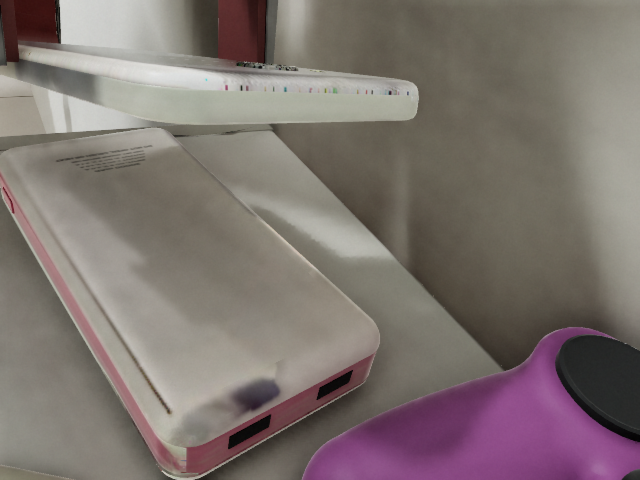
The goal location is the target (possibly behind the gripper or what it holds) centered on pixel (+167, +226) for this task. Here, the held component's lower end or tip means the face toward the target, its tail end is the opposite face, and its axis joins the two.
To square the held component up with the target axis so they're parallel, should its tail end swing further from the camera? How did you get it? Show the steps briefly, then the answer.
If it were straight, the held component would be seen about 68° from end-on
It's seen about 86° from end-on
Its tail end leans 86 - 68 = 18° further from the camera, so its lower end points nearer to the camera
Answer: no
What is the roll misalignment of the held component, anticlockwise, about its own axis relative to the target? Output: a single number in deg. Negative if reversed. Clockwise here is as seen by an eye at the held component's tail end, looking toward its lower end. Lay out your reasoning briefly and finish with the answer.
Across its lower end, its midline runs from [21, 83] to [256, 90]
Matched to the target, that would run from [20, 83] to [258, 90]
So it's rolled about 2° anticlockwise
Answer: +2
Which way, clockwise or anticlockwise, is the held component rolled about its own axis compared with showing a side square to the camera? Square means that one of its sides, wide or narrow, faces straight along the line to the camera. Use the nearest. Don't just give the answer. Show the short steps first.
Across its lower end, its midline runs from [21, 83] to [256, 90]
Square to the camera, that would run from [19, 78] to [277, 95]
So it's rolled about 27° anticlockwise
Answer: anticlockwise
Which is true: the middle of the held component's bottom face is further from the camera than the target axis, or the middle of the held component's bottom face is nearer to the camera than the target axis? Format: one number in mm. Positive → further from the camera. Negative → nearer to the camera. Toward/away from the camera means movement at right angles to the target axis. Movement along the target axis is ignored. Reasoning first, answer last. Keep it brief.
Lower end at [157, 87], target at [167, 226]
Gap along the axis ≈ 48.7 mm
Pushed straight on, it lands at [159, 222]
Its miss has a component of 3.5 px further from the camera
Scale that way ≈ 1.69 px/mm
Offset = 3.5 / 1.69 = 2.1 mm
Answer: +2.1
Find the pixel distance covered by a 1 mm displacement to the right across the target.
3.0
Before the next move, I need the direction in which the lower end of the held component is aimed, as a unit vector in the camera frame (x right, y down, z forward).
[-0.08, 0.94, 0.33]
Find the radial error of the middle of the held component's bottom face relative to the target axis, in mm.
3.4
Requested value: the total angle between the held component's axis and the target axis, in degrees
18
